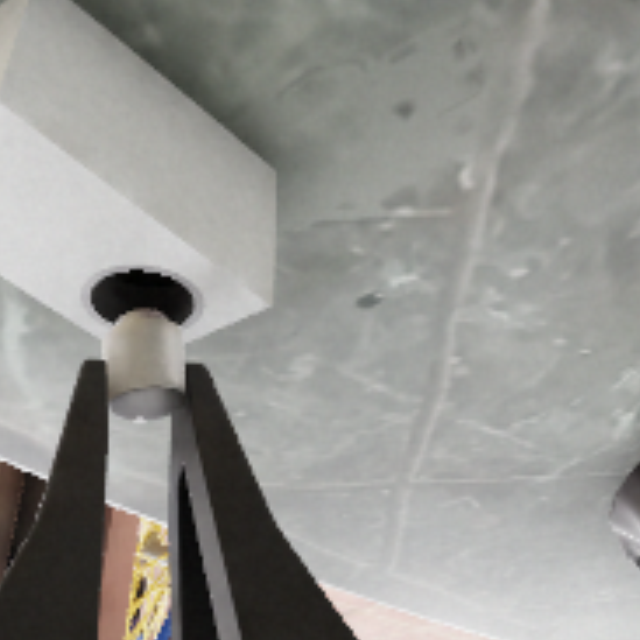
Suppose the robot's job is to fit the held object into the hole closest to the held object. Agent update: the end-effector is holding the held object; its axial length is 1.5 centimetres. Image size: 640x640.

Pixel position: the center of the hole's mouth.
(142, 302)
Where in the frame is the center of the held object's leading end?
(140, 321)
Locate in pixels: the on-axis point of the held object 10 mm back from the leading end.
(146, 378)
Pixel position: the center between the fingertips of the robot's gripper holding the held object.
(140, 378)
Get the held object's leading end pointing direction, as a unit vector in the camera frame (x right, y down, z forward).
[-0.10, -0.74, 0.67]
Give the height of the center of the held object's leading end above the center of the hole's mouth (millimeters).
3.9 mm
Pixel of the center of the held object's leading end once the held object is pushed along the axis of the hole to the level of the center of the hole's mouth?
(143, 301)
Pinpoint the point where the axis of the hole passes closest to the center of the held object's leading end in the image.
(139, 322)
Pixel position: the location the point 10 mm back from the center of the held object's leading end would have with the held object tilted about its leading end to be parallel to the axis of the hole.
(133, 377)
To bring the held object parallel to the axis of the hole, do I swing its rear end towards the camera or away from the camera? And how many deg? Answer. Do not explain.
Towards, 0.9°
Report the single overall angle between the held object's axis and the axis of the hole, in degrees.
11.4°
